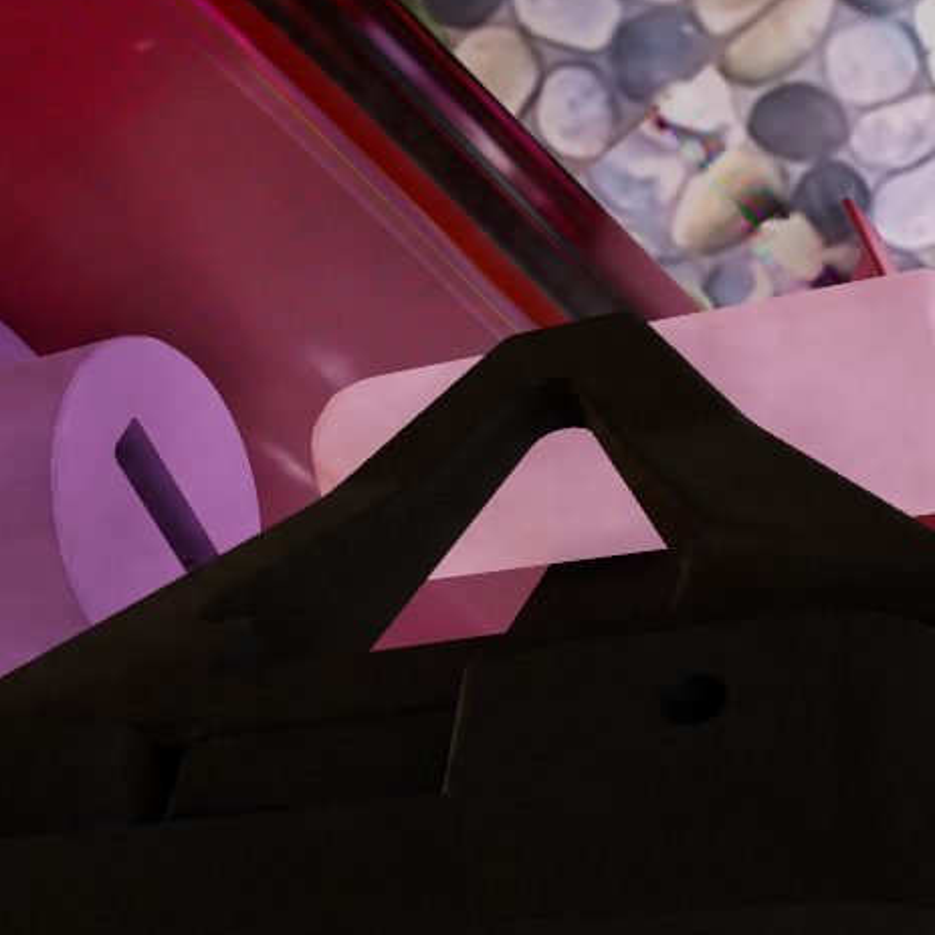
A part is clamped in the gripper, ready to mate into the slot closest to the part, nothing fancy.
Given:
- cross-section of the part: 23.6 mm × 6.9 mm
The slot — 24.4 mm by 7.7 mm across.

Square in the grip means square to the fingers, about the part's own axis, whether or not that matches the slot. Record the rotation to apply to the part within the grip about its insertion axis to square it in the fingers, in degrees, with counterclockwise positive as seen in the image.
+7°
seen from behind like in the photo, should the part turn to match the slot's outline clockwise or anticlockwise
anticlockwise
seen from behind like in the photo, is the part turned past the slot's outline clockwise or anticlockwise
clockwise
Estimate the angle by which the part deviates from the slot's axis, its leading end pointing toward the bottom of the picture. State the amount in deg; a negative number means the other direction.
-1
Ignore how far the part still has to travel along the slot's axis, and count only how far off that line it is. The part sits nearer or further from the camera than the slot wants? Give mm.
Nearer, 8 mm.
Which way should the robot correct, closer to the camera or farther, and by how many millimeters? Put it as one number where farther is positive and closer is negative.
+8 mm
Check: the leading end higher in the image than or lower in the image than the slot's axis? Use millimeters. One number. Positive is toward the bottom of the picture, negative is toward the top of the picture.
+2
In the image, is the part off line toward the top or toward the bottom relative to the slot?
Toward the bottom
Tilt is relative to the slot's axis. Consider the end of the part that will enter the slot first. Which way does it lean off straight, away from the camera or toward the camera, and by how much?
Toward the camera, 4°
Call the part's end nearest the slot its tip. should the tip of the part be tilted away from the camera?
yes
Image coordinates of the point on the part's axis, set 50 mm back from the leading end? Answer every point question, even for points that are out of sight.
(781, 418)
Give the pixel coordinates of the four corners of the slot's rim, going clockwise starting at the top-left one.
(134, 414), (221, 557), (202, 597), (111, 452)
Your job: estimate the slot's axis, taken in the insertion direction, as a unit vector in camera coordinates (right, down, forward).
[-0.86, 0.17, 0.49]
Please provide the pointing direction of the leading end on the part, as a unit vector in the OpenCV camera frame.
[-0.89, 0.16, 0.44]
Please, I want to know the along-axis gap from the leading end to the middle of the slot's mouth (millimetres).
27 mm
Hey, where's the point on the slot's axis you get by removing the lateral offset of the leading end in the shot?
(357, 473)
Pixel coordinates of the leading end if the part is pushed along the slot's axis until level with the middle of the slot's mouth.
(136, 527)
